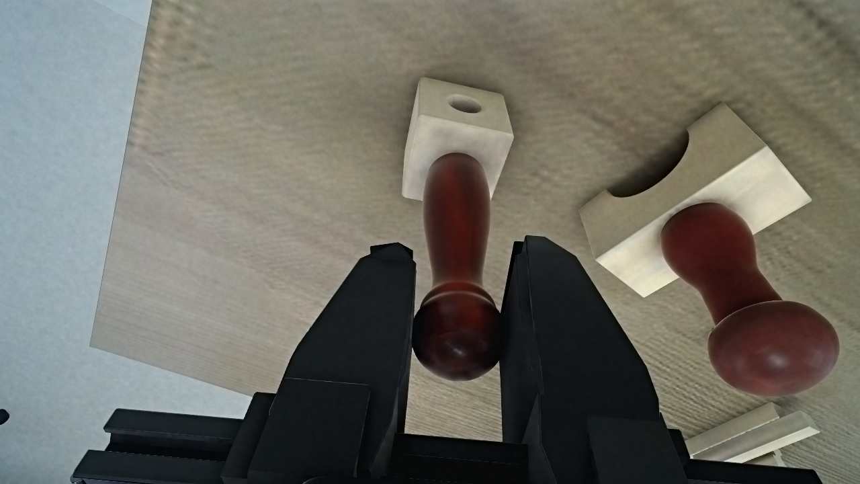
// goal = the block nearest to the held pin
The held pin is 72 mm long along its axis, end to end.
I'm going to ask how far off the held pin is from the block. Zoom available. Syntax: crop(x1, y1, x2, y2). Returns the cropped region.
crop(320, 70, 640, 390)
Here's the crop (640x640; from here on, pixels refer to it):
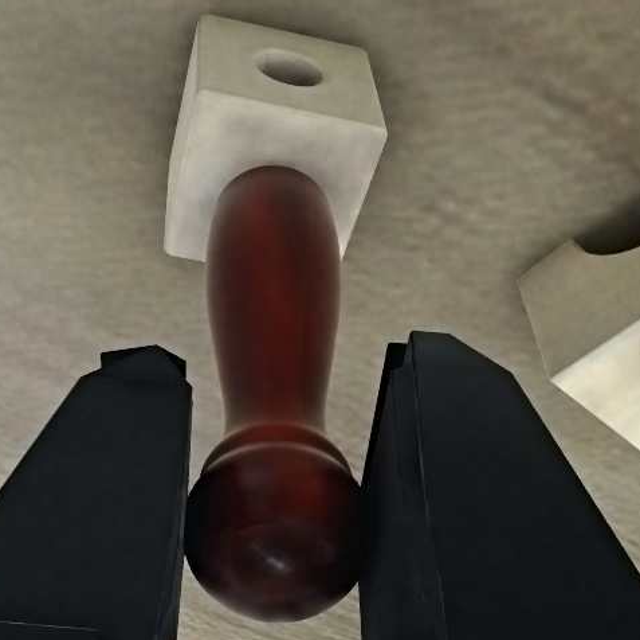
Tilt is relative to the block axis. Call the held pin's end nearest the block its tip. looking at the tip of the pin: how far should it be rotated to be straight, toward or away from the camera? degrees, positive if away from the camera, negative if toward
-4°
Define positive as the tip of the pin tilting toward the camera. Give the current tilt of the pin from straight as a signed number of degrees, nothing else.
-4
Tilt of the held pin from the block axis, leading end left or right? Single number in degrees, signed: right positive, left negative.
0
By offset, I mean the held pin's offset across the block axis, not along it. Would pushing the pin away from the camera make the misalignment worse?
Yes
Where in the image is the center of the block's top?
[270, 198]
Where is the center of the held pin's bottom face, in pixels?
[272, 216]
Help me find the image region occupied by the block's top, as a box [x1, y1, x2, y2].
[162, 92, 390, 290]
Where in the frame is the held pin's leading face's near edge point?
[271, 162]
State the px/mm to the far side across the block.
5.6
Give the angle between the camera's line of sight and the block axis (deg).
32
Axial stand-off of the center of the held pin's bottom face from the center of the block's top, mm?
1.7 mm
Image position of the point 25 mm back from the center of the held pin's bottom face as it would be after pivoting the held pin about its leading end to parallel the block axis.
[273, 320]
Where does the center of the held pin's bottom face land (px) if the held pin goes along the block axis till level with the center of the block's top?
[271, 210]
